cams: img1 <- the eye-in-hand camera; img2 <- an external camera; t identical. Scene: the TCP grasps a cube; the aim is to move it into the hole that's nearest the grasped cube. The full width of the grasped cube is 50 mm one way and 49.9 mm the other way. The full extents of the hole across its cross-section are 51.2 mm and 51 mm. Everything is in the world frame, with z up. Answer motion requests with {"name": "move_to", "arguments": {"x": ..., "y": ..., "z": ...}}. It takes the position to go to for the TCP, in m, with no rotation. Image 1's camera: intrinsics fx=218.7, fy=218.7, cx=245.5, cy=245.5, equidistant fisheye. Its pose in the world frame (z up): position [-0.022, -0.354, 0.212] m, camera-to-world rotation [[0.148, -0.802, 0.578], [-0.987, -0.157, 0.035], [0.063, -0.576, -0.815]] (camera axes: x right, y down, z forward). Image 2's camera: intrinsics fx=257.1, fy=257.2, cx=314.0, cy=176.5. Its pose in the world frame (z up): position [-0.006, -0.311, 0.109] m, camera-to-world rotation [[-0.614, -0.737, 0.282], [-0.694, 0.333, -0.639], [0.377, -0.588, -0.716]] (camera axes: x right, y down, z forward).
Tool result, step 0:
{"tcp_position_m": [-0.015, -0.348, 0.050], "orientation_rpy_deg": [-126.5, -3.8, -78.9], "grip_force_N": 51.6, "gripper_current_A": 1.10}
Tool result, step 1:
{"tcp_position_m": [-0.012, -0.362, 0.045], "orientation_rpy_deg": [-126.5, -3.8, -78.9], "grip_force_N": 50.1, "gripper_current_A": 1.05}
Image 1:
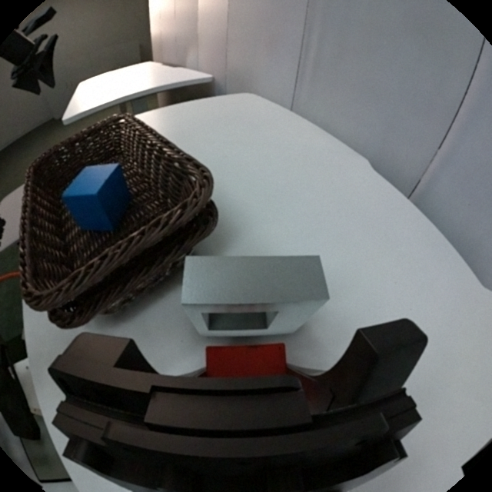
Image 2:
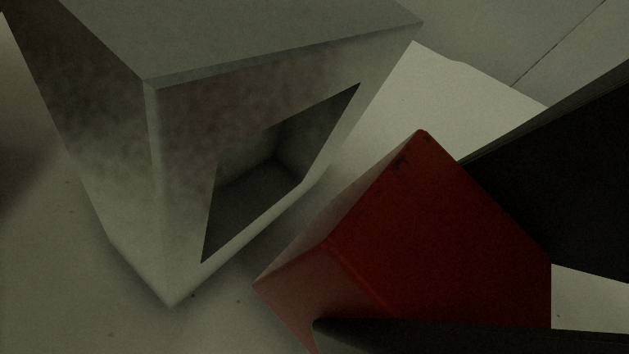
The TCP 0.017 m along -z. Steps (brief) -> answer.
Now at [-0.012, -0.362, 0.045]
Move by [0.000, 0.000, -0.017]
x: -0.012 + 0.000 = -0.012
y: -0.362 + 0.000 = -0.362
z: 0.045 - 0.017 = 0.028
=> {"name": "move_to", "arguments": {"x": -0.012, "y": -0.362, "z": 0.028}}

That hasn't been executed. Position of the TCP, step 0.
[-0.015, -0.348, 0.050]

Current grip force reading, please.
50.1 N
